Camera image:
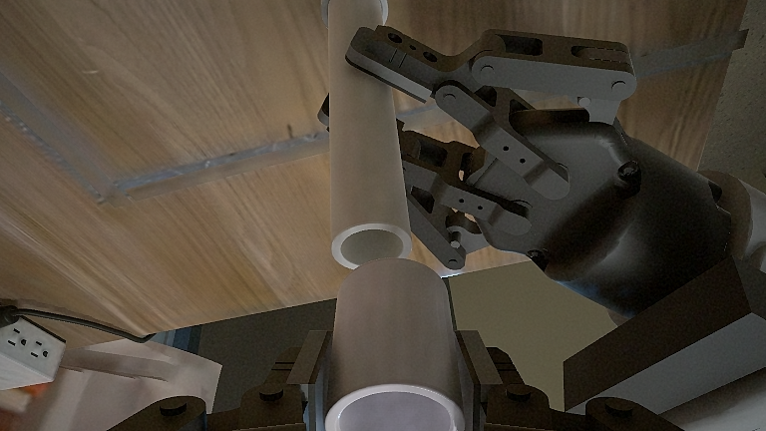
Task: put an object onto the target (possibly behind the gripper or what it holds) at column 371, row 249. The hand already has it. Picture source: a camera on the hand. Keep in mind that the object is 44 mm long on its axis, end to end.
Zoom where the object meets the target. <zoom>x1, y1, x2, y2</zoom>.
<zoom>270, 141, 560, 431</zoom>
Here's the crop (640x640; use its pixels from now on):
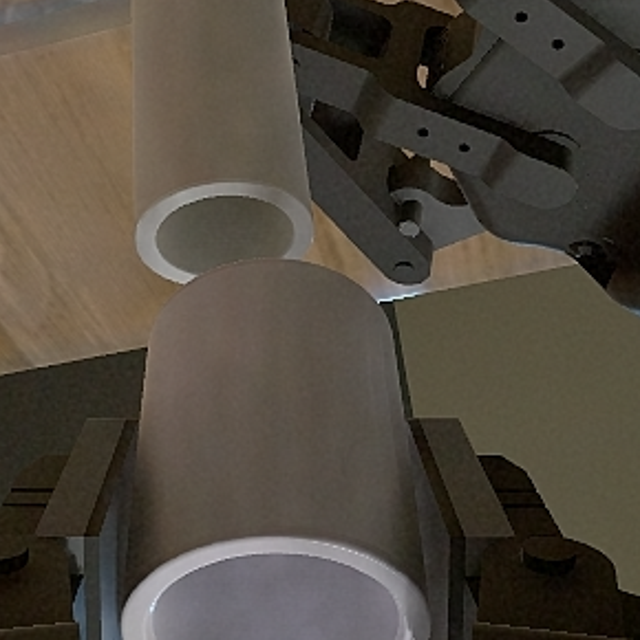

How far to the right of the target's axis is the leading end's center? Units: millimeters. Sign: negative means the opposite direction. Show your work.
Leading end at (270, 348), target at (224, 239)
Gap along the axis ≈ 19.1 mm
Pushed straight on, it lands at (260, 237)
Its miss has a component of 36.0 px to the right
Scale that way ≈ 6.73 px/mm
Offset = 36.0 / 6.73 = 5.3 mm
Answer: 5.3

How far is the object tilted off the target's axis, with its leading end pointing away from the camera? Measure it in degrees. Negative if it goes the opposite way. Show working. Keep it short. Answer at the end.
If it were straight, the object would be seen about 60° from end-on
It's seen about 45° from end-on
Its tail end leans 60 - 45 = 15° nearer to the camera, so its leading end points further from the camera
Answer: 15

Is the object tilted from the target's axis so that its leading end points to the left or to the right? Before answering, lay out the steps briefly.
Leading end at (270, 348)
30 mm back along its center line: (273, 528)
If it were straight, that would be at (290, 561)
The difference has a component of 14.5 px to the left
At about 8.3 px/mm, that's 14.5 / 8.3 = 1.7 mm
Its tail end leans asin(1.7 / 30) = 3° that way, so its leading end points to the right
Answer: right

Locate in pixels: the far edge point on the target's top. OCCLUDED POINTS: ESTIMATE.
(229, 289)

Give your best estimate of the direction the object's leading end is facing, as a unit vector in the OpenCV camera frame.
[0.00, -0.58, 0.81]
